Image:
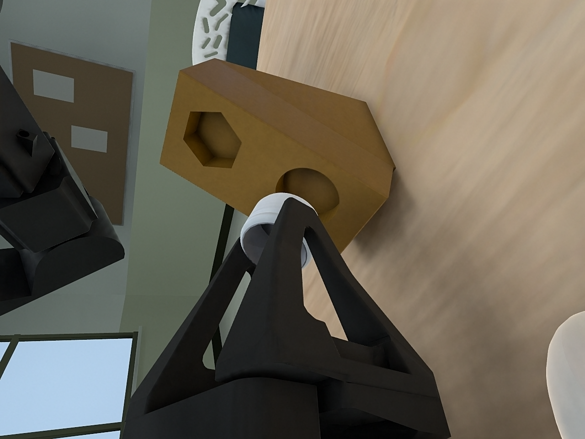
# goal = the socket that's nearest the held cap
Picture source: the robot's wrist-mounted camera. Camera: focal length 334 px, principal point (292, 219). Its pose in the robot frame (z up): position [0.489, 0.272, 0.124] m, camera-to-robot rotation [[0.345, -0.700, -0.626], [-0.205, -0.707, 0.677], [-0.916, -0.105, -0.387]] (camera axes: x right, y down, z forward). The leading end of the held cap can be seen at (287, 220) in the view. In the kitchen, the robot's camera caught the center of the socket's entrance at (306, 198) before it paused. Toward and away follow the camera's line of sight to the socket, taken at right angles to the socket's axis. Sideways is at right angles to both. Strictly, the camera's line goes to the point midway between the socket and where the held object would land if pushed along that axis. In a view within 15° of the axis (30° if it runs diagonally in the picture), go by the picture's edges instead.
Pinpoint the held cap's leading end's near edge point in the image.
(301, 195)

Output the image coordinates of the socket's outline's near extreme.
(321, 172)

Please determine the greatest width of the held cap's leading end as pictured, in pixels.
67 px

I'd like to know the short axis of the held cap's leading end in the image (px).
51 px

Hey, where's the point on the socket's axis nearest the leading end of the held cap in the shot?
(292, 223)

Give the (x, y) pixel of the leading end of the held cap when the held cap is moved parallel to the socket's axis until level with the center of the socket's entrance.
(302, 195)

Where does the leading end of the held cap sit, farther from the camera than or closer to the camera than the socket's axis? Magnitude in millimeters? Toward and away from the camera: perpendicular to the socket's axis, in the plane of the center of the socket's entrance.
closer, 0.1 mm

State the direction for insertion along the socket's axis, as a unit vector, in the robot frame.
[0.00, 0.85, -0.52]

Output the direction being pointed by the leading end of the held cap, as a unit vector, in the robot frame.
[0.02, 0.88, -0.48]

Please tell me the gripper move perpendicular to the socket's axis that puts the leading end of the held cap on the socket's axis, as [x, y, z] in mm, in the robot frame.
[-0.2, -1.4, -2.3]

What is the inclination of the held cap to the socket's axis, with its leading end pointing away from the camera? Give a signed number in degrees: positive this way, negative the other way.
-0.9

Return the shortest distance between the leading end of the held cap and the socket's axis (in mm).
2.8 mm
